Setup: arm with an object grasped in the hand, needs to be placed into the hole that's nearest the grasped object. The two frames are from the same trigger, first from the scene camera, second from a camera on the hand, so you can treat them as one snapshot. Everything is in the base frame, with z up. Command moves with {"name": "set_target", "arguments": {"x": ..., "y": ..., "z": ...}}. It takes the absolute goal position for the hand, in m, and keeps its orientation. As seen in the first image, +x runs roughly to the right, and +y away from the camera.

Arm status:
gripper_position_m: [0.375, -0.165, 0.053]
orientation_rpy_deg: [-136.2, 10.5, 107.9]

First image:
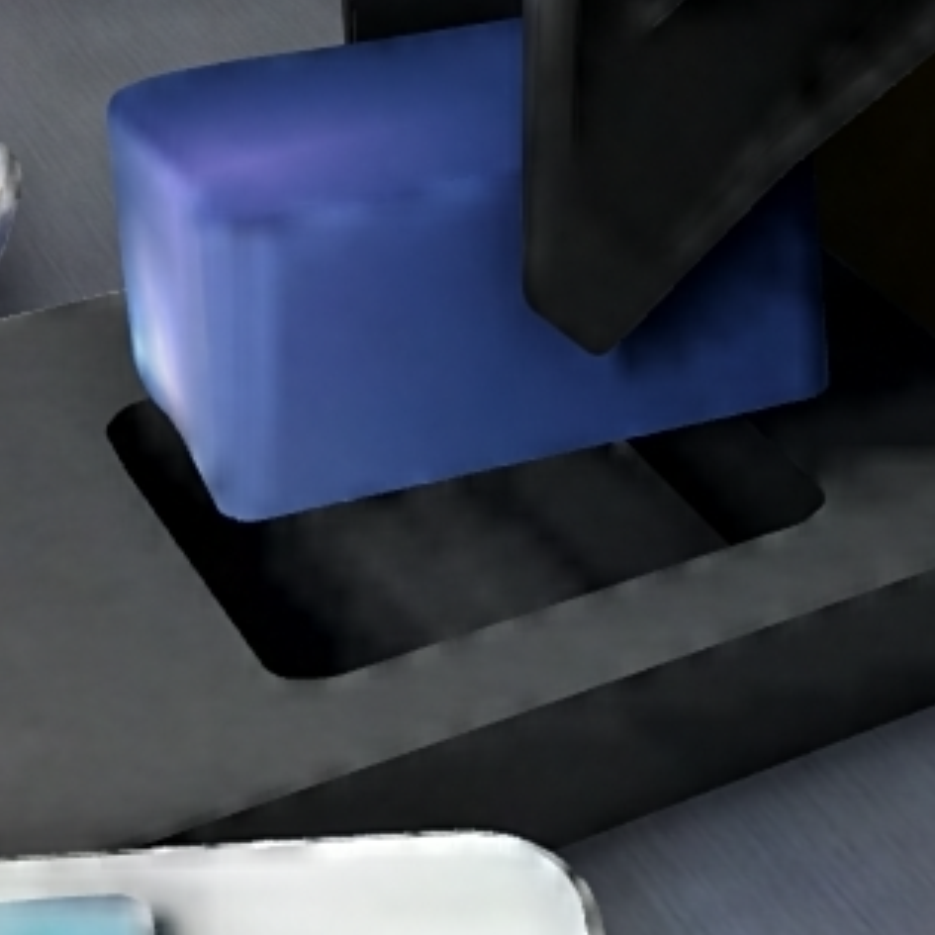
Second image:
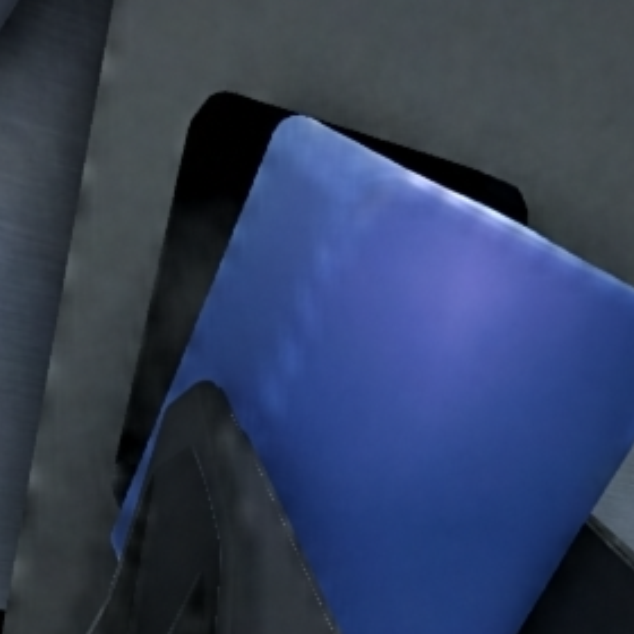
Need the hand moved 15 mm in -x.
{"name": "set_target", "arguments": {"x": 0.360, "y": -0.165, "z": 0.053}}
